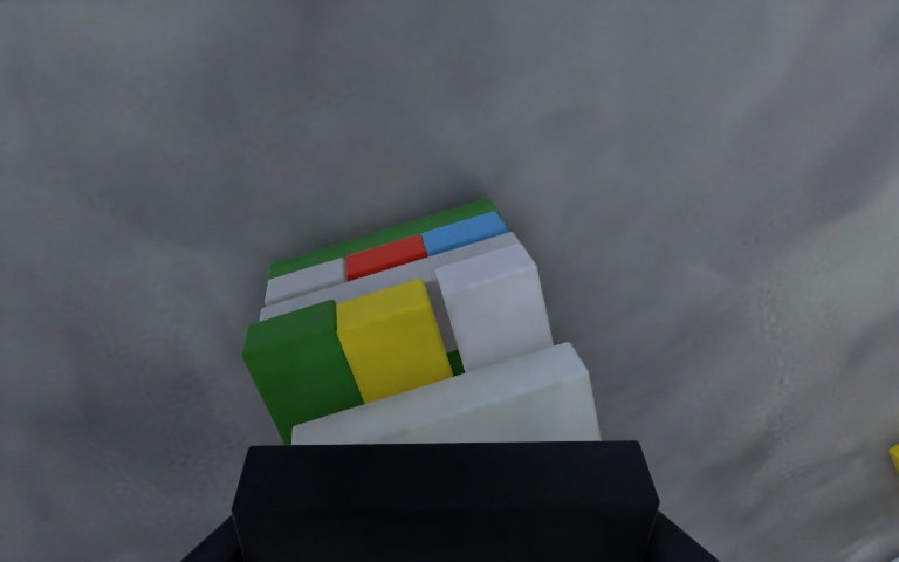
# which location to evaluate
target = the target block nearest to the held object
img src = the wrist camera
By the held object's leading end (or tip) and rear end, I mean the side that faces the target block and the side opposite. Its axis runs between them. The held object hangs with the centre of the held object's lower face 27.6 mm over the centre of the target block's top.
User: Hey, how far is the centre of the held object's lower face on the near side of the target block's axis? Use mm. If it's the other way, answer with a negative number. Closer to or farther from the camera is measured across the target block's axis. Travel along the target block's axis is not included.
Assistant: -5

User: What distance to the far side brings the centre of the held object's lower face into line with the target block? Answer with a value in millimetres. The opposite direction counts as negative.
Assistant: -5

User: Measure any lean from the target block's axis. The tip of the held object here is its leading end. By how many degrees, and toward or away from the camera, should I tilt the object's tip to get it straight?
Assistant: 8 degrees, away from the camera.

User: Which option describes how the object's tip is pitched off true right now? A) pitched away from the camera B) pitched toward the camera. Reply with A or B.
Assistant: B

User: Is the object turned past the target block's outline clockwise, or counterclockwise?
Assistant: clockwise

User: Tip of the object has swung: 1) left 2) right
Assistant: 2

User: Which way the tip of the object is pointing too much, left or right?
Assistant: It points too much to the right.

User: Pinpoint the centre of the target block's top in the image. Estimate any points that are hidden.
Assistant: [396, 354]

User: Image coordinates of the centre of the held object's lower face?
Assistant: [445, 481]

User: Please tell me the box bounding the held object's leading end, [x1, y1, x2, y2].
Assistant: [247, 438, 639, 522]

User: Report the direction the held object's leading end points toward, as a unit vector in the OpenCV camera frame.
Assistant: [-0.03, -0.57, 0.82]

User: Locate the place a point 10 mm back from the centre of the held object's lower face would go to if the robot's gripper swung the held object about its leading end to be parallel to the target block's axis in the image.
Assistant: [457, 537]

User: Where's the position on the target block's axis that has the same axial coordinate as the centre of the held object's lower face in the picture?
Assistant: [416, 462]

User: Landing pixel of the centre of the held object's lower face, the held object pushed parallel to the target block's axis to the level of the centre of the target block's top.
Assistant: [419, 372]

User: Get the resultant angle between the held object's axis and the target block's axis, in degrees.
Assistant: 12°
